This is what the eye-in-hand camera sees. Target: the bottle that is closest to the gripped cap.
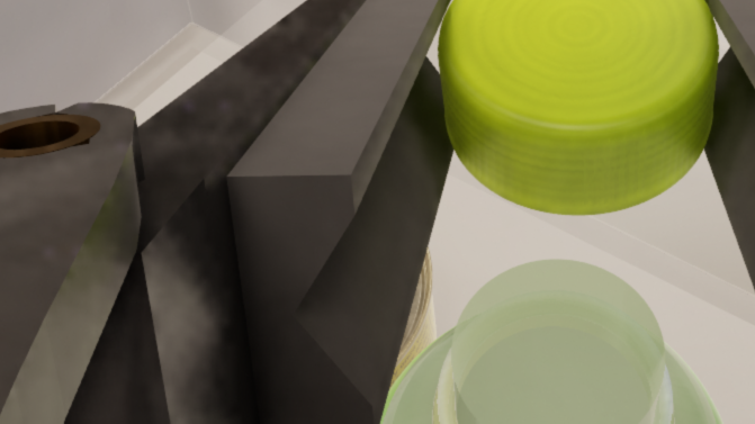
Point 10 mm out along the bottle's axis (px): [561, 307]
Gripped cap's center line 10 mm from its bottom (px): [578, 45]
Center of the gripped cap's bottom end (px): [578, 106]
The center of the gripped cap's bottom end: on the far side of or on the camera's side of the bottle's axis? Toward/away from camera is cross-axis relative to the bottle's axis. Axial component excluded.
Far side
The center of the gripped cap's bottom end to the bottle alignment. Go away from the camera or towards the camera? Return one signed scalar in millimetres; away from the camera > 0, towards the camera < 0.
-18.5
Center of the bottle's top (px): [558, 349]
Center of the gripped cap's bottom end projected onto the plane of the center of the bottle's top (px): [569, 222]
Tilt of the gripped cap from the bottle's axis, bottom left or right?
Right
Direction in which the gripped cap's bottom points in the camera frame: [0.02, 0.67, 0.74]
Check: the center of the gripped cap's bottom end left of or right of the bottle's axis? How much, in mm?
Right, 0.2 mm
